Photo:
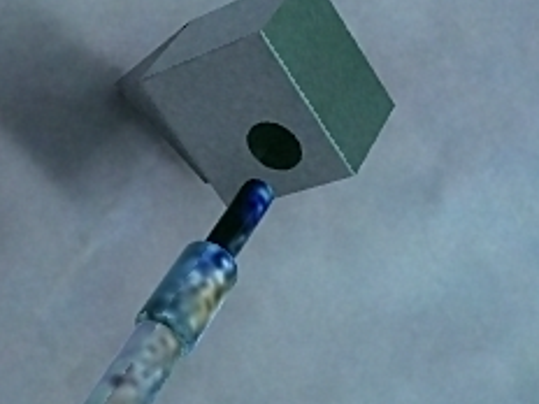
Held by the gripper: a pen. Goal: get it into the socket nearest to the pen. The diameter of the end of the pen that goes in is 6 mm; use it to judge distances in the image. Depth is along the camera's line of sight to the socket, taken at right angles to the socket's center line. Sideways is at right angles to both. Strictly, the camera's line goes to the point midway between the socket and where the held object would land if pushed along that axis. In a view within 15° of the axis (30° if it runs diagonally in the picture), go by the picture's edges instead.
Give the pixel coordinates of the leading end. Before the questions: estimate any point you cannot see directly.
(260, 189)

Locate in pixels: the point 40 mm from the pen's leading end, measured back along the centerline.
(153, 350)

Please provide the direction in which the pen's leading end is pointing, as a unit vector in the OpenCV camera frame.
[0.45, -0.58, 0.68]

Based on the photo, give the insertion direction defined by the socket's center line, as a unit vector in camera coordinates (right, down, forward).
[0.44, -0.57, 0.70]

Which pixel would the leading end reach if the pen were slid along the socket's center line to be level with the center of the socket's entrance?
(291, 142)

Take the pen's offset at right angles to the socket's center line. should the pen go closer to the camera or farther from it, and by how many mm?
farther from the camera, 3.2 mm
